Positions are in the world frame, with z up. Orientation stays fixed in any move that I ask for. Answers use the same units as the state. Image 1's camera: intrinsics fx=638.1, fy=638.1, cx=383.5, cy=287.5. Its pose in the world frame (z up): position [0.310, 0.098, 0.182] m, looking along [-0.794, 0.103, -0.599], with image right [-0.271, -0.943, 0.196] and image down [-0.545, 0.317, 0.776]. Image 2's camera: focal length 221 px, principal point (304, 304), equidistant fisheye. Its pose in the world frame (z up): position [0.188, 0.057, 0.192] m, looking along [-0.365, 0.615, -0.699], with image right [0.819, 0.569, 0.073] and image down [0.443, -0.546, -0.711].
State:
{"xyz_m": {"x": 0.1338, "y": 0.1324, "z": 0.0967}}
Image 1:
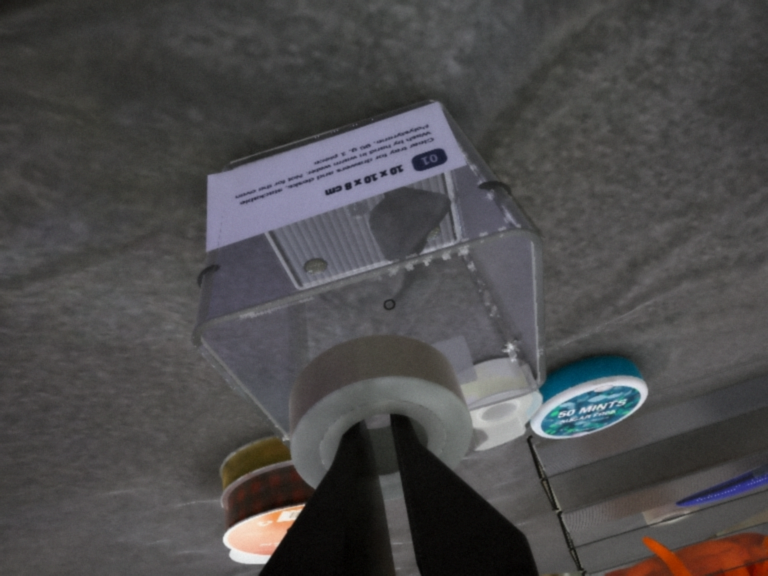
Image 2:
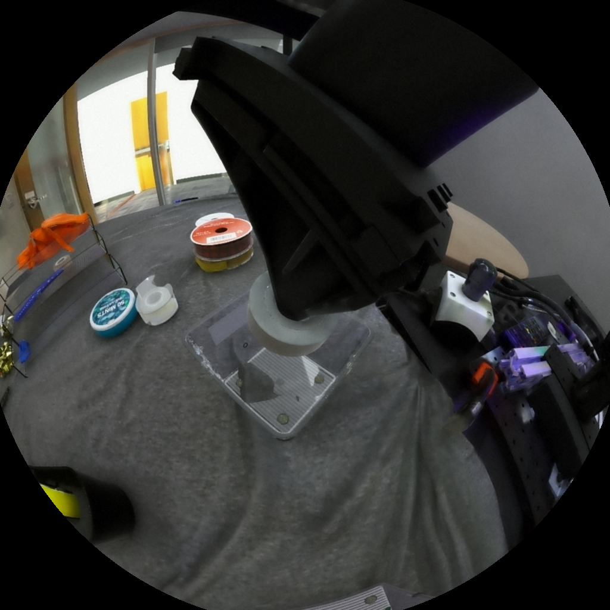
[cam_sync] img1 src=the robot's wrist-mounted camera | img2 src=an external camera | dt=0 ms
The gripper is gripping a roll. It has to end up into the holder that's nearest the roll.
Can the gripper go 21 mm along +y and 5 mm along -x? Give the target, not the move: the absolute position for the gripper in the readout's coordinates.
{"x": 0.1288, "y": 0.1534, "z": 0.0967}

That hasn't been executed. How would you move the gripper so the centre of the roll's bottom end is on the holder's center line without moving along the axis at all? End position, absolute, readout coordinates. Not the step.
{"x": 0.1315, "y": 0.1238, "z": 0.0967}
